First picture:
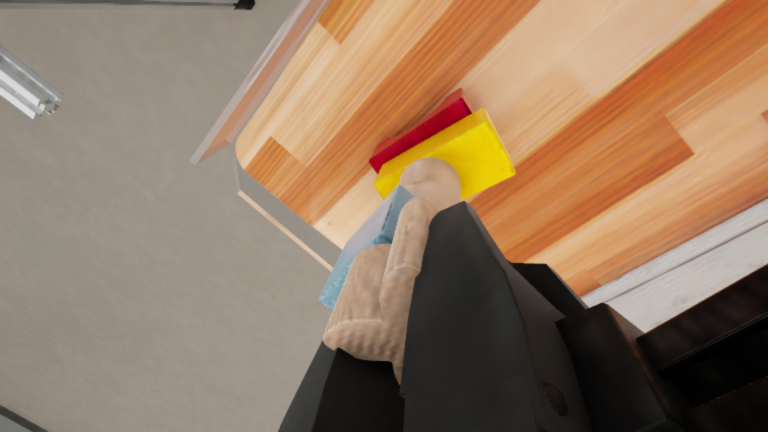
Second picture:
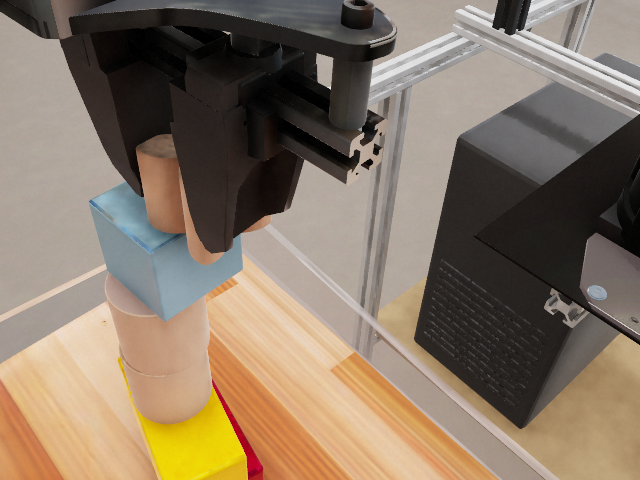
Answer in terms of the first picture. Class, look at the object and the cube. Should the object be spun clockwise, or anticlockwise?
clockwise
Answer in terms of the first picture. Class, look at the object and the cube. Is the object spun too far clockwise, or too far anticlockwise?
anticlockwise
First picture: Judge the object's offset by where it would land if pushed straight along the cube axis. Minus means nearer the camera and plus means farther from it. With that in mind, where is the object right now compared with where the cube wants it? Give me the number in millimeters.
-15.2 mm
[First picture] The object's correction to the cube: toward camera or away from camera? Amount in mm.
Away from camera, 15.2 mm.
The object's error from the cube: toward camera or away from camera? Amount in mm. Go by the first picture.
Toward camera, 15.2 mm.
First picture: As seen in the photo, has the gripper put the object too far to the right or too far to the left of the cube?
It has put it too far to the right.
